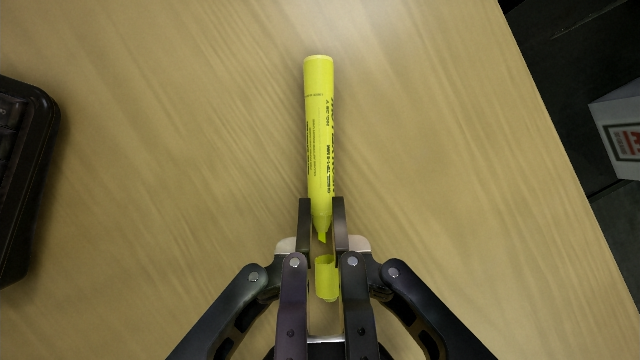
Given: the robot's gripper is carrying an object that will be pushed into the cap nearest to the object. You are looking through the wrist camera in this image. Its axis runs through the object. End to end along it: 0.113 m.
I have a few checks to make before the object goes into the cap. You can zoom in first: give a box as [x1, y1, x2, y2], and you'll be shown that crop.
[260, 190, 370, 300]
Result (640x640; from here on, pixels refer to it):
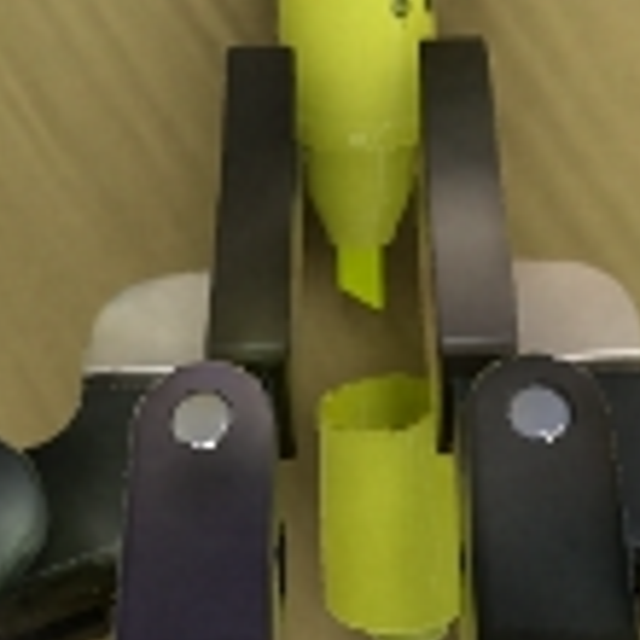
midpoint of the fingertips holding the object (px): (356, 103)
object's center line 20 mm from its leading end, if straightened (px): (348, 131)
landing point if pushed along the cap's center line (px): (384, 409)

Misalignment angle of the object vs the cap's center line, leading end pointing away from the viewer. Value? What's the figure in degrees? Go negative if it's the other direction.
0
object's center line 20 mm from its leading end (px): (367, 130)
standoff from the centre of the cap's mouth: 12.2 mm
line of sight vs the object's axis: 69°
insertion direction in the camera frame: [0.12, 0.99, 0.12]

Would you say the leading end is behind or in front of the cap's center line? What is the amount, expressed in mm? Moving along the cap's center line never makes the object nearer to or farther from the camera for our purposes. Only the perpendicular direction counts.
in front, 1.7 mm
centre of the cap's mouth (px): (381, 403)
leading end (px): (370, 305)

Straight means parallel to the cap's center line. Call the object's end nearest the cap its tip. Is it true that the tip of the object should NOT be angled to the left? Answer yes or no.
yes

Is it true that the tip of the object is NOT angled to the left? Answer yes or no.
no
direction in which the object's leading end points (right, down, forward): [0.02, 0.99, 0.12]
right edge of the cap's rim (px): (438, 395)
